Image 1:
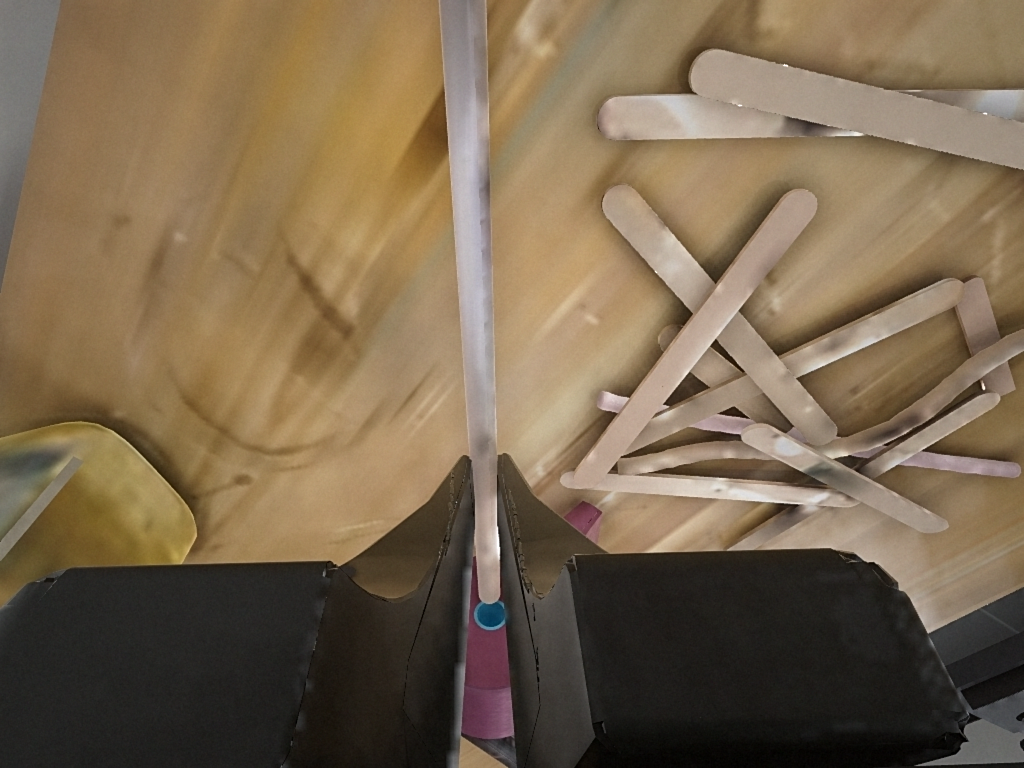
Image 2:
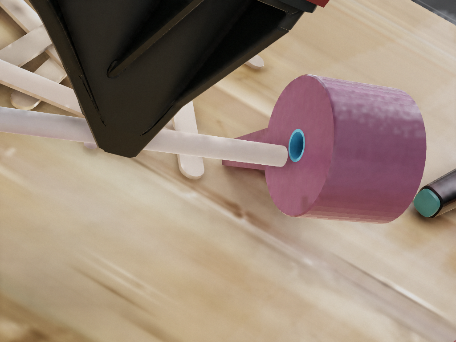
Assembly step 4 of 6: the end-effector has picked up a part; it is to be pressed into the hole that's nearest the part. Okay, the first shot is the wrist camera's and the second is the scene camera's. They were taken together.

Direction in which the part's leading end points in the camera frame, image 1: [0.00, 0.78, 0.62]
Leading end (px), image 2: [282, 156]

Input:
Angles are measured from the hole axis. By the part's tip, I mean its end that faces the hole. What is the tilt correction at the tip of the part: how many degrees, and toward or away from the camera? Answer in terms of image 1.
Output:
2° toward the camera

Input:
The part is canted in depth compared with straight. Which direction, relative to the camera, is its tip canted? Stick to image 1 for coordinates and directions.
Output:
Away from the camera
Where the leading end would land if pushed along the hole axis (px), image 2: [290, 157]
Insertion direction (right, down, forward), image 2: [0.91, 0.09, 0.41]
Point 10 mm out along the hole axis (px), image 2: [269, 142]
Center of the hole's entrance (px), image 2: [296, 145]
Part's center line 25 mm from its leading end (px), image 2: [214, 147]

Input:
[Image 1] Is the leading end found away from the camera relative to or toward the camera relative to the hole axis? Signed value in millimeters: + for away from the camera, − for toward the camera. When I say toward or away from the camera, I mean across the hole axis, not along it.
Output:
5.1

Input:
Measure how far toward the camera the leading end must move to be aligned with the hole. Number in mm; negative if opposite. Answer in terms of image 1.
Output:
5.1
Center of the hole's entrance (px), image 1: [491, 613]
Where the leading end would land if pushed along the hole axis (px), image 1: [489, 599]

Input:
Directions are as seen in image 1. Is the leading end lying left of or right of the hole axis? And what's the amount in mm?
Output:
0.4 mm left
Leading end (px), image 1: [489, 594]

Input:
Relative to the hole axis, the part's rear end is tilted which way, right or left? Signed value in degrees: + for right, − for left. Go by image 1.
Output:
-1
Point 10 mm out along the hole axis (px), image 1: [490, 596]
